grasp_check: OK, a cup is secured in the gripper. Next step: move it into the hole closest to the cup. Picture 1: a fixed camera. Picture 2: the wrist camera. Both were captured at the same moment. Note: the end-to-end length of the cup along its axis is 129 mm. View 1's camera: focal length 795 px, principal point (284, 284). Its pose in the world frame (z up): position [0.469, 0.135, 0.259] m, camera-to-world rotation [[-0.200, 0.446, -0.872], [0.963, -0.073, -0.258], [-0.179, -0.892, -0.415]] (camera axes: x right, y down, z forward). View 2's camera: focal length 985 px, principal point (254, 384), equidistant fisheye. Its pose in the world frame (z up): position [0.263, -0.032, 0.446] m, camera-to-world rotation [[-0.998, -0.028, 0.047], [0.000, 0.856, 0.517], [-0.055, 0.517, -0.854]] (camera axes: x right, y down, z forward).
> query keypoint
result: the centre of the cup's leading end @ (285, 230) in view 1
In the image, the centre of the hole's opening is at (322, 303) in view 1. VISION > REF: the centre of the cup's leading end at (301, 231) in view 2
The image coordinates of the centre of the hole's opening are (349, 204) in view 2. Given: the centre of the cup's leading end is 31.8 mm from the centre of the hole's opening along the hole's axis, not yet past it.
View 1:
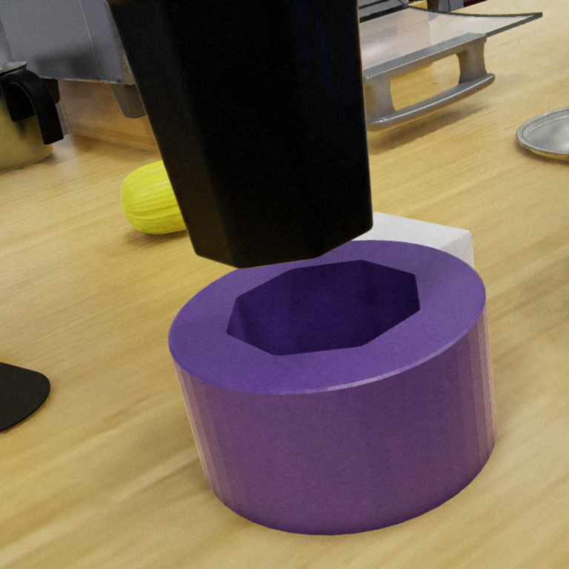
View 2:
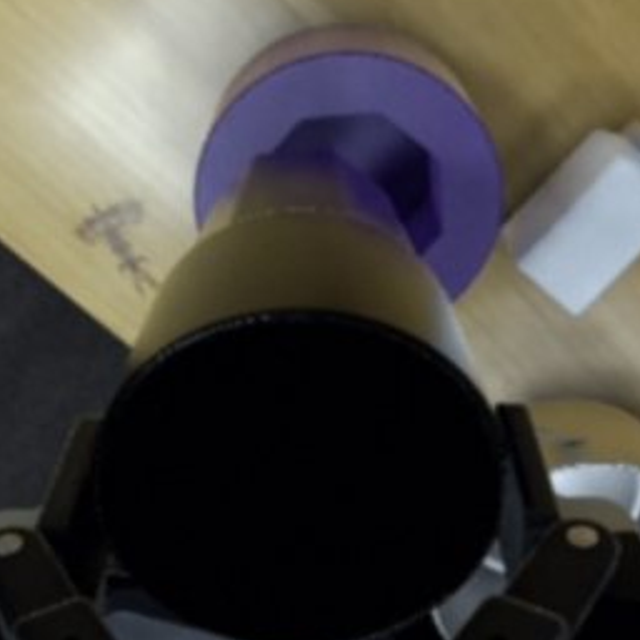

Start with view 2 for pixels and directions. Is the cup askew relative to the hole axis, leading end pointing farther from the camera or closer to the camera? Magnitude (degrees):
Farther, 0.7°
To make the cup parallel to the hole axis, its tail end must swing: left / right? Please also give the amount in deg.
Left, 0.6°
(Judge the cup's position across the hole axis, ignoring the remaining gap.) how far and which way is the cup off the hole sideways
15 mm left
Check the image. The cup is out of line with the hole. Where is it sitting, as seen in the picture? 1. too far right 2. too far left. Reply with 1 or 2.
2
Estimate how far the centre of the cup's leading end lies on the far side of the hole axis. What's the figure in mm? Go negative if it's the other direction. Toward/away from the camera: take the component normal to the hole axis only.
-4
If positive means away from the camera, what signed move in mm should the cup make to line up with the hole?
+4 mm
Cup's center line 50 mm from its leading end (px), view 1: (250, 53)
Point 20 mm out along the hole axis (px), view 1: (312, 245)
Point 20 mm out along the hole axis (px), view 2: (351, 227)
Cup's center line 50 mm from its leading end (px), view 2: (301, 306)
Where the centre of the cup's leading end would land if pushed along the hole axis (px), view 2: (302, 193)
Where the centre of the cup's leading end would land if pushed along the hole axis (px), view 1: (304, 326)
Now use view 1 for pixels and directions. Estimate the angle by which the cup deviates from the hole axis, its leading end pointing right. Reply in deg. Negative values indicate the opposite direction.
0.5
